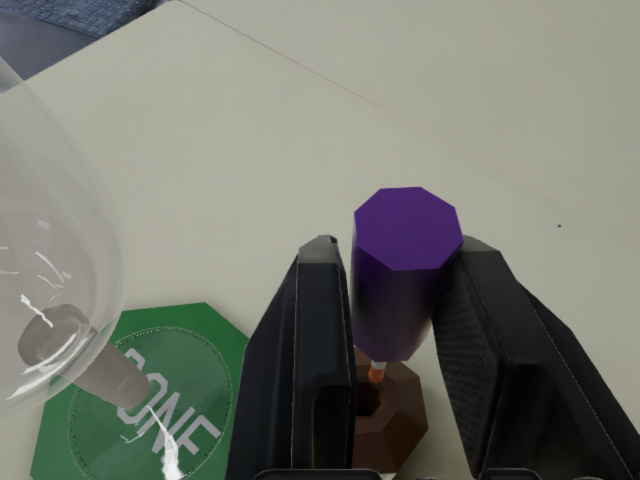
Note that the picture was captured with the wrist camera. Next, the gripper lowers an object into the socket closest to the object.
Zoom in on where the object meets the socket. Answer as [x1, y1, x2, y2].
[310, 330, 430, 450]
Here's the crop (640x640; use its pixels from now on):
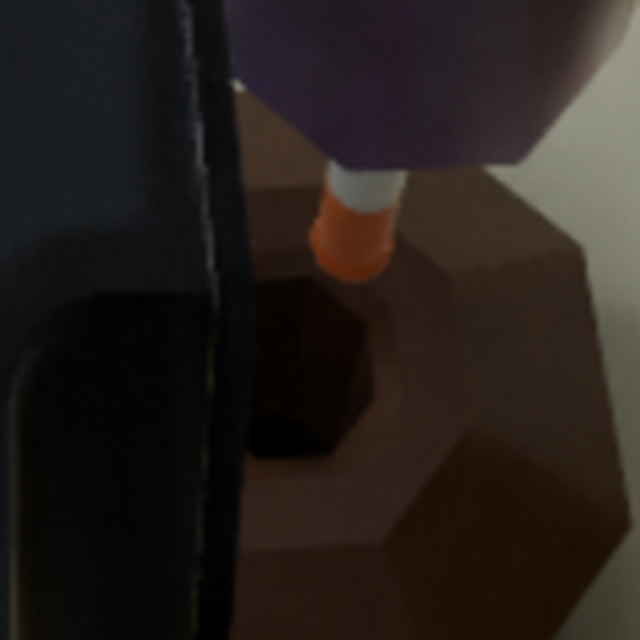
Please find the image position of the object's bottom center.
(349, 253)
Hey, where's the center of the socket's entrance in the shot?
(285, 360)
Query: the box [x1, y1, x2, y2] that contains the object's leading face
[311, 217, 386, 290]
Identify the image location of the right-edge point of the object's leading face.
(386, 253)
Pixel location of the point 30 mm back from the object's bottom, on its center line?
(395, 35)
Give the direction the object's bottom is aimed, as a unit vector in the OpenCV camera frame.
[0.02, 0.58, 0.81]
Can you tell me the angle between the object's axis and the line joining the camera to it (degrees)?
20°
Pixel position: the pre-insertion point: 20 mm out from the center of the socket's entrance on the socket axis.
(299, 270)
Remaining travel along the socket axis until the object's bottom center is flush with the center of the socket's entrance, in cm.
Hard to tell when looking along the axis: roughly 0.9 to 2.6 cm. A look from the side would help.
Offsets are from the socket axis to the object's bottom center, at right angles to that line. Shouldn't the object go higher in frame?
No
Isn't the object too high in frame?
Yes
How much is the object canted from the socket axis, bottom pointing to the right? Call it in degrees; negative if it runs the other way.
-1
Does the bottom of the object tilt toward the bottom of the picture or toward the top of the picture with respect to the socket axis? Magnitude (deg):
down, 3°
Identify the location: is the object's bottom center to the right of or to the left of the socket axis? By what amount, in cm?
right, 0.3 cm
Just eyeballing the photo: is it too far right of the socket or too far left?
It's too far right.
